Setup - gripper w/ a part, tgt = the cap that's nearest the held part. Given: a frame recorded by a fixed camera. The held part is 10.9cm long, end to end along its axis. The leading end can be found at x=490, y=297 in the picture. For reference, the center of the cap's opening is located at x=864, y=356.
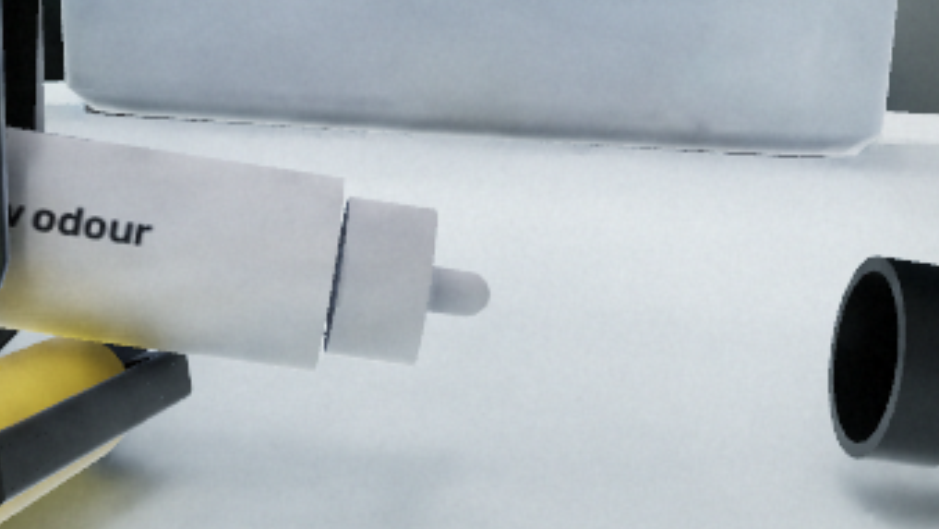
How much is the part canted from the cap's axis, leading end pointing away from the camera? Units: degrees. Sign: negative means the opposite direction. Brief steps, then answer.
Leading end at x=490, y=297
30 mm back along its center line: x=116, y=242
If it were straight, that would be at x=116, y=241
The difference has a component of 0.5 px towards the camera
At about 1.29 px/mm, that's 0.5 / 1.29 = 0.4 mm
Its back end leans asin(0.4 / 30) = 1° that way, so its leading end points away from the camera
Answer: 1
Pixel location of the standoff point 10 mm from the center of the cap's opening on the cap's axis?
x=746, y=338
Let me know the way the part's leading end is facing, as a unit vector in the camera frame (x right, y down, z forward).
[0.98, 0.16, 0.10]
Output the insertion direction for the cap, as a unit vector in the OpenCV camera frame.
[0.98, 0.16, 0.08]
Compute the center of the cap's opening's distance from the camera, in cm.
13.7 cm
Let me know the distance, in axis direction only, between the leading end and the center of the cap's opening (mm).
31.2 mm
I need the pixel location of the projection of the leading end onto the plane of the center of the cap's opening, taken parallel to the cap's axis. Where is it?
x=862, y=353
